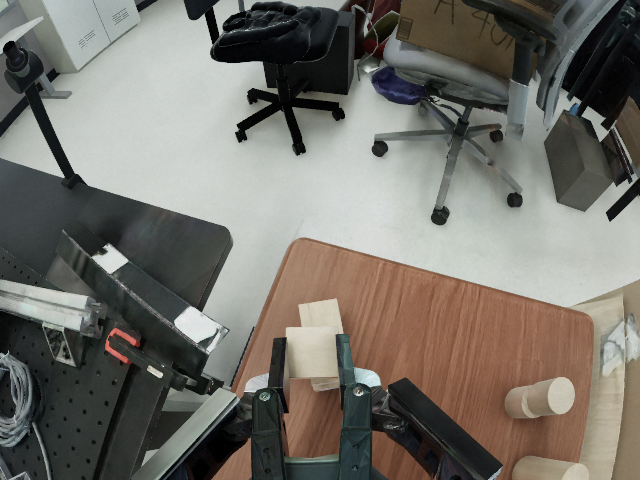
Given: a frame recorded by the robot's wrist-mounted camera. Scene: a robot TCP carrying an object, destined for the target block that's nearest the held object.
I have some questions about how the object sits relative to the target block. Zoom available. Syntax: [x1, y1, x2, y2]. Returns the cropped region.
[250, 300, 380, 430]
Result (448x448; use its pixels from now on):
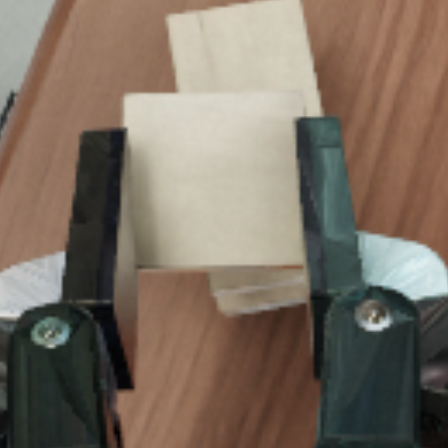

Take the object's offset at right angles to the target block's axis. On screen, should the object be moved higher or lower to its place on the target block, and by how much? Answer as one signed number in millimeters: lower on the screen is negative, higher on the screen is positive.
+4 mm

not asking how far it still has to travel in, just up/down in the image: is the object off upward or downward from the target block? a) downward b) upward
a

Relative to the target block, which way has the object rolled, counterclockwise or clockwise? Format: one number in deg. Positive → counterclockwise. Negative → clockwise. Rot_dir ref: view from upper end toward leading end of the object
-0.7
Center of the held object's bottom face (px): [219, 189]
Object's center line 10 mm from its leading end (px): [216, 181]
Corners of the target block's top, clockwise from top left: [132, 94], [294, 87], [304, 254], [135, 260]
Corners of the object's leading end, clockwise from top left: [133, 110], [302, 104], [310, 269], [134, 273]
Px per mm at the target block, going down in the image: 5.4
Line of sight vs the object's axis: 8.0°

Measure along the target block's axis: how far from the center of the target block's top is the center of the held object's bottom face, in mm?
Unclear from nearly end-on: probably 2 to 23 mm. A side view would help.
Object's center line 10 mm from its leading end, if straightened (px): [216, 180]
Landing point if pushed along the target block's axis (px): [221, 194]
